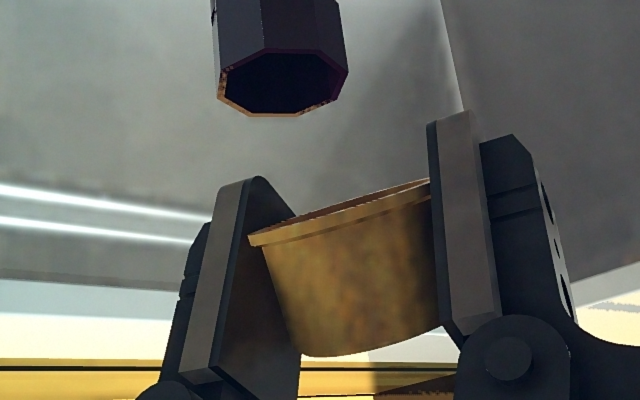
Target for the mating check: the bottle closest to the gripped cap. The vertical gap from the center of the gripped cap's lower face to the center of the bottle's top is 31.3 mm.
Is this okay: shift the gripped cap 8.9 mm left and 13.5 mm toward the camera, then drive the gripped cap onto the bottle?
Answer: No. That move goes the wrong way. Swing the gripped cap's tail end 10° left and 23° toward the camera, pivoting on its leading end. Move the gripped cap 8.9 mm left and 13.5 mm away from the camera. Then guide it straight on.
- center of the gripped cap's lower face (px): [347, 204]
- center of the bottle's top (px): [281, 85]
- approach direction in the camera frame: [-0.11, -0.92, 0.37]
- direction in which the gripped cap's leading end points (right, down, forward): [-0.29, -0.96, -0.02]
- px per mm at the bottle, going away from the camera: 2.8
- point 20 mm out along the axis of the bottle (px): [291, 179]
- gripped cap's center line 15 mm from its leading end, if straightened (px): [360, 296]
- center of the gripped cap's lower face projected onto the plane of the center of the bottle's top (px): [325, 39]
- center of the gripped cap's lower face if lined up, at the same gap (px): [297, 238]
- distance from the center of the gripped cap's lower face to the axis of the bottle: 16.2 mm
